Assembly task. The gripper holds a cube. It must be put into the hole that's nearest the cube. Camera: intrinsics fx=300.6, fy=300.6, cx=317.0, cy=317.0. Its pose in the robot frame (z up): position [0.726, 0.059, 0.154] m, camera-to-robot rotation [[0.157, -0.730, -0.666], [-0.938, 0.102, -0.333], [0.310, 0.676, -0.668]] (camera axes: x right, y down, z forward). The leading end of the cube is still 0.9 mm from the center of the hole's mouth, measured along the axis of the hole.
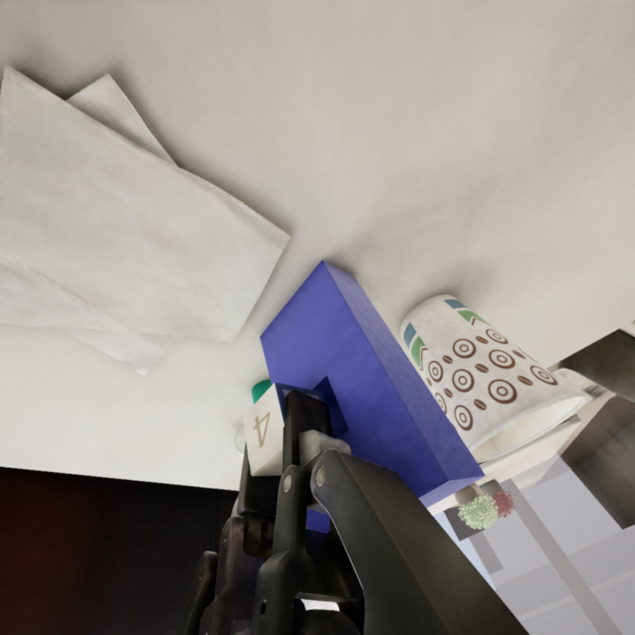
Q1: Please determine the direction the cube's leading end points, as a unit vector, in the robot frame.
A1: [-0.50, -0.86, 0.03]
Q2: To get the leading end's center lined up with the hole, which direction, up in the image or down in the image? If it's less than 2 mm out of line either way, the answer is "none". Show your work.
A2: Leading end at [312, 432], hole at [318, 417]
Gap along the axis ≈ 0.9 mm
Pushed straight in, it lands at [313, 432]
Its miss has a component of 14.8 px down in the image
Scale that way ≈ 2.04 px/mm
Offset = 14.8 / 2.04 = 7.3 mm
Answer: Up
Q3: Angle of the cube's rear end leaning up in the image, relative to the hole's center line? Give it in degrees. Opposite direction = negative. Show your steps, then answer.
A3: Leading end at [312, 432]
30 mm back along its center line: [262, 427]
If it were straight, that would be at [263, 429]
The difference has a component of 1.9 px up in the image
At about 2.35 px/mm, that's 1.9 / 2.35 = 0.8 mm
Its rear end leans asin(0.8 / 30) = 2° that way, so its leading end points down in the image
Answer: +2
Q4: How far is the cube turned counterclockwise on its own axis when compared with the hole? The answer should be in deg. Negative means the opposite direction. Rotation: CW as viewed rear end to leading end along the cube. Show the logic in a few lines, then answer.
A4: Across its leading end, its midline runs from [304, 407] to [320, 461]
Matched to the hole, that would run from [304, 406] to [320, 461]
So it's rolled about 1° counterclockwise
Answer: +1
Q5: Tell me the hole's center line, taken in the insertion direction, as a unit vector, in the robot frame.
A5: [-0.50, -0.87, 0.00]
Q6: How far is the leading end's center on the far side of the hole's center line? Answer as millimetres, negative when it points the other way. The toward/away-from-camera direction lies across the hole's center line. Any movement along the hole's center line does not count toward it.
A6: +2.8
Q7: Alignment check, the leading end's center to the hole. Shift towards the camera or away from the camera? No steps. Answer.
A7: Towards
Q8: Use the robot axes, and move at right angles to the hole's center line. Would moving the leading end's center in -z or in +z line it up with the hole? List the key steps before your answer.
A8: Move down in the image ≈ -7.2 mm, along [-0.47, 0.27, 0.84]
Move away from the camera ≈ -2.8 mm, along [-0.73, 0.42, -0.54]
z: -7.2 × 0.84 + -2.8 × -0.54 = -4.5 mm
Answer: -z
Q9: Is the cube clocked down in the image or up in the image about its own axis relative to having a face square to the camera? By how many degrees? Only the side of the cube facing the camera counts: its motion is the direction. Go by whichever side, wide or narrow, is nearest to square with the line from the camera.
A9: 33° up
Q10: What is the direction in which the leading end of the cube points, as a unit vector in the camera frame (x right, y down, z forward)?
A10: [0.74, 0.30, 0.60]
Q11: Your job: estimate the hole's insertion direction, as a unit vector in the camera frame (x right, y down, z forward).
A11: [0.73, 0.28, 0.62]
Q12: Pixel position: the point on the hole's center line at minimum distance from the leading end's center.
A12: [316, 417]
